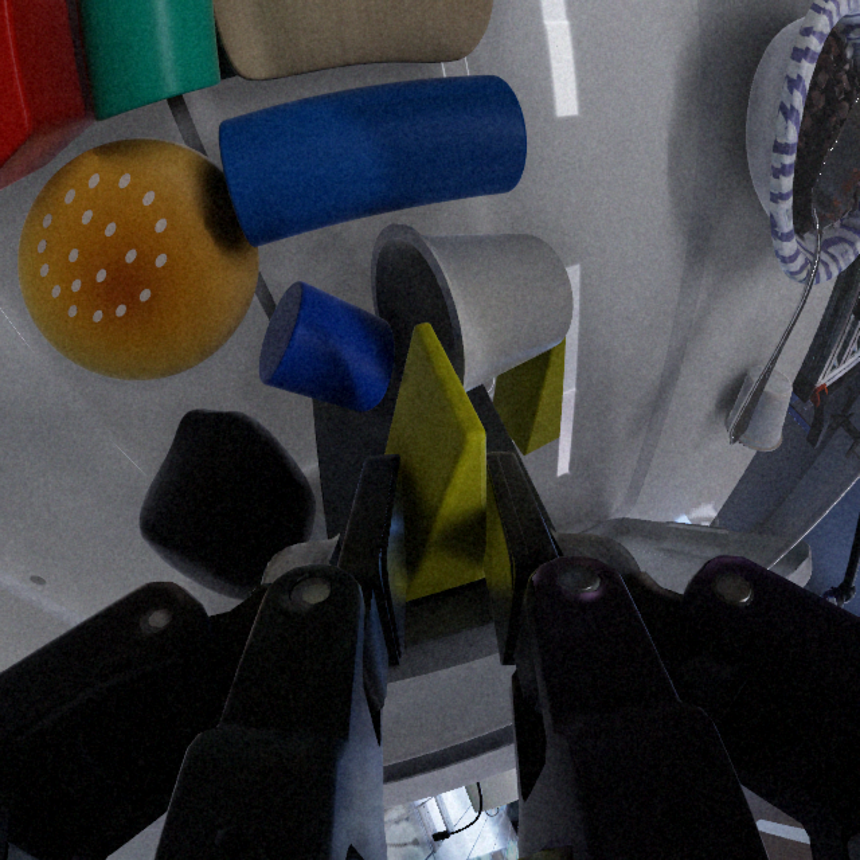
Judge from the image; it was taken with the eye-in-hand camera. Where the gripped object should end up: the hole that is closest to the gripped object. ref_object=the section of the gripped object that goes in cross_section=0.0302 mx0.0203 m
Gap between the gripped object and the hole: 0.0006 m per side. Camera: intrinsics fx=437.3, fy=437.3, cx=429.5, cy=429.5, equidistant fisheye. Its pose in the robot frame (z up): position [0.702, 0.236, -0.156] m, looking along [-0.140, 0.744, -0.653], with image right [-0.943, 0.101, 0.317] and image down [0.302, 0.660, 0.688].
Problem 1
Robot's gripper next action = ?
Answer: Move the gripped object 3 mm to the right. Then push it straight in.
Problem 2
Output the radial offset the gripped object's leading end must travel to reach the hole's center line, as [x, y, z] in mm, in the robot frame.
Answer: [-2.5, -0.1, 0.4]
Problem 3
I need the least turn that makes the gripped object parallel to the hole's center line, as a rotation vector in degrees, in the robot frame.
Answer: [-2, 0, 1]
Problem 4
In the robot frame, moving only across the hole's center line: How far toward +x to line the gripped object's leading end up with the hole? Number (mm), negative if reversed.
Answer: -2
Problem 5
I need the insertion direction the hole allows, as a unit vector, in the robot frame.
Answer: [-0.03, 1.00, 0.00]
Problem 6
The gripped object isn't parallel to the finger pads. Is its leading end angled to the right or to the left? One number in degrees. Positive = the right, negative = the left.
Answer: 6
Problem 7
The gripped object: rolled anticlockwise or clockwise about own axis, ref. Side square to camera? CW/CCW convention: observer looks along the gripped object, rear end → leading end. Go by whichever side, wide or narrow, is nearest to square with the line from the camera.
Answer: anticlockwise
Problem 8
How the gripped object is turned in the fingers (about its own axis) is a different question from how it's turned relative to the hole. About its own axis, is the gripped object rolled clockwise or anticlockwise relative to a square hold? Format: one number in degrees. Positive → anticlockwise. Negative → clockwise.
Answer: 13
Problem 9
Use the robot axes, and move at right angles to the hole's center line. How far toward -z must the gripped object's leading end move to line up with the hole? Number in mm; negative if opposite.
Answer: 0
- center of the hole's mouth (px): (437, 536)
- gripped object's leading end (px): (426, 535)
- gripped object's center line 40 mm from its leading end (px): (394, 416)
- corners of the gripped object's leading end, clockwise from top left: (374, 497), (448, 476), (487, 578), (401, 604)
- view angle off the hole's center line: 28 degrees
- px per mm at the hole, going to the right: 4.2
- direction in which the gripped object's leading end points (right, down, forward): [0.13, 0.68, 0.73]
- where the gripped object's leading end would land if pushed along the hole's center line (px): (427, 538)
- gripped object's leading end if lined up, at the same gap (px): (437, 533)
